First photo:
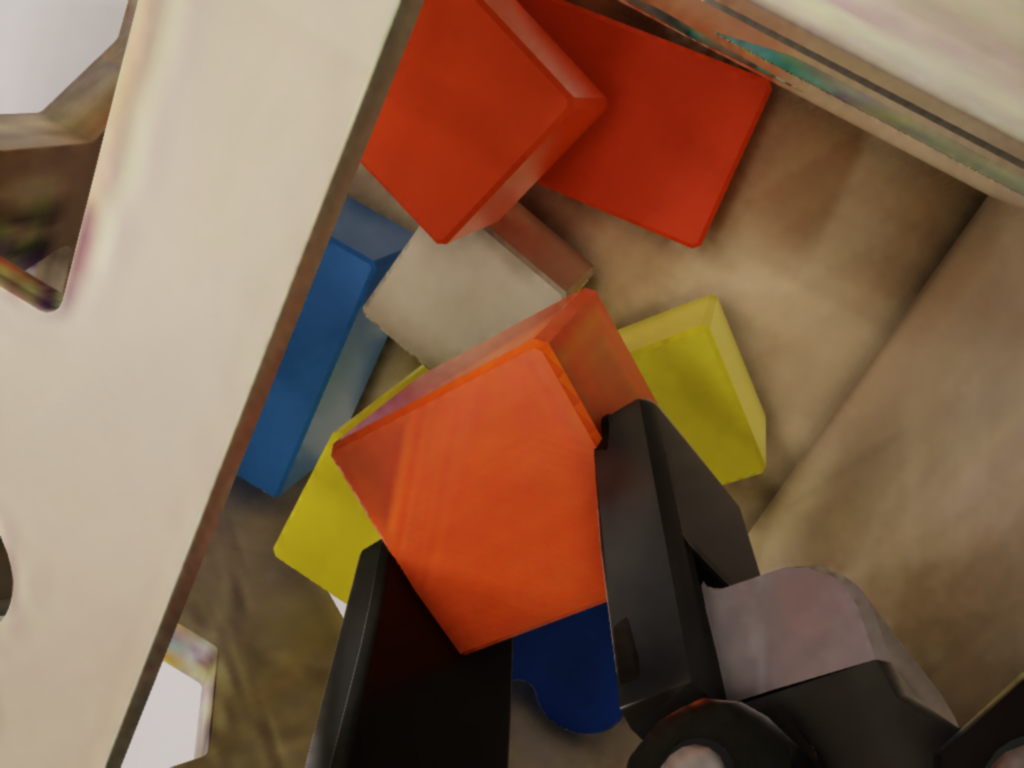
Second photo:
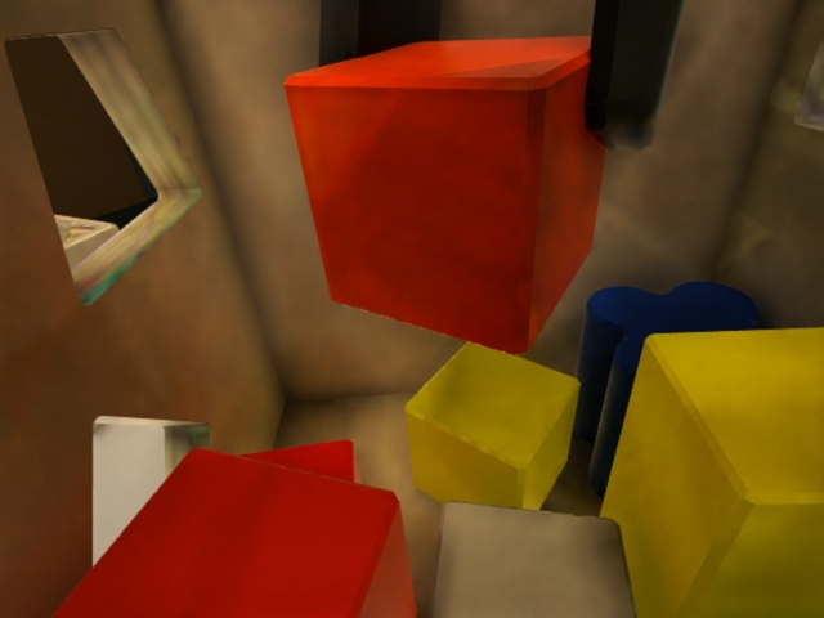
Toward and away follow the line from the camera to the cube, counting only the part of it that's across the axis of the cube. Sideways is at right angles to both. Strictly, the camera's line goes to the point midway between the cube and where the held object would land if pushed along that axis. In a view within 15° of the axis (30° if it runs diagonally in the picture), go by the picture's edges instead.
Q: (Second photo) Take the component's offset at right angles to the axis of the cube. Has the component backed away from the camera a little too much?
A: No

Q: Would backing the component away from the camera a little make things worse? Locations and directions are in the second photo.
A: No

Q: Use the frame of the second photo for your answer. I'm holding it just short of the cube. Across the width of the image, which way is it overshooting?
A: To the left.

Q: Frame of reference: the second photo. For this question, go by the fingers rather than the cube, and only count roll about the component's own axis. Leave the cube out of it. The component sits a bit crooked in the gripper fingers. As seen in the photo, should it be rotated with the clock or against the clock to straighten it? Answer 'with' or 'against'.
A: against

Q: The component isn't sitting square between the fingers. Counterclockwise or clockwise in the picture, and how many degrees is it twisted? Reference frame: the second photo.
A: Clockwise, 4°

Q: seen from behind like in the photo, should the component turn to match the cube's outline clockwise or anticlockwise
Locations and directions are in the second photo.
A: clockwise
